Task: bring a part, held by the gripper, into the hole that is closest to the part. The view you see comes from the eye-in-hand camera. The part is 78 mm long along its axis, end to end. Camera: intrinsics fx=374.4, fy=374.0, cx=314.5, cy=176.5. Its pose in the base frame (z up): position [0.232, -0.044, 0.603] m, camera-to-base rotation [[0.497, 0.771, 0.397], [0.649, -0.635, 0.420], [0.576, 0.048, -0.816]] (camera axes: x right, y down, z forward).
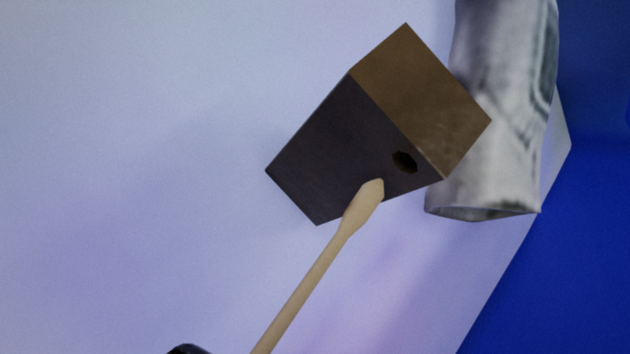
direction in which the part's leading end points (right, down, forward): [0.53, -0.62, 0.58]

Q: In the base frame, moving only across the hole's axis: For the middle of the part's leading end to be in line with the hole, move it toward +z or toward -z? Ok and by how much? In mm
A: +z, 5.4 mm

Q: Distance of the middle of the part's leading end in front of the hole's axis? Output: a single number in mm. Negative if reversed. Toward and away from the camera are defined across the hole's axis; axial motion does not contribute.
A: -5.8

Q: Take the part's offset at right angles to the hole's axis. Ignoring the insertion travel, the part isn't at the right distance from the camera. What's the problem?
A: It's too far from the camera.
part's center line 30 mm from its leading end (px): [298, 298]
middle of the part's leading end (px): [380, 181]

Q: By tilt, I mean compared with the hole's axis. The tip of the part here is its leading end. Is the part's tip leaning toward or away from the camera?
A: It's leaning away from the camera.

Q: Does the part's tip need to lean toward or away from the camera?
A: It needs to lean toward the camera.
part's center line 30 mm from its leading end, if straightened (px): [279, 292]

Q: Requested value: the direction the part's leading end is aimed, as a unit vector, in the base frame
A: [0.02, 0.98, -0.19]

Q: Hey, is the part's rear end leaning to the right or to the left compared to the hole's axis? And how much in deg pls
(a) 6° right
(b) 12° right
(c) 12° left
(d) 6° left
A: a
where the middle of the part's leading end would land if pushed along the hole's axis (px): [389, 171]

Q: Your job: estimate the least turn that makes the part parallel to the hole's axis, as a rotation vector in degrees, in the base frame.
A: [11, 0, 1]
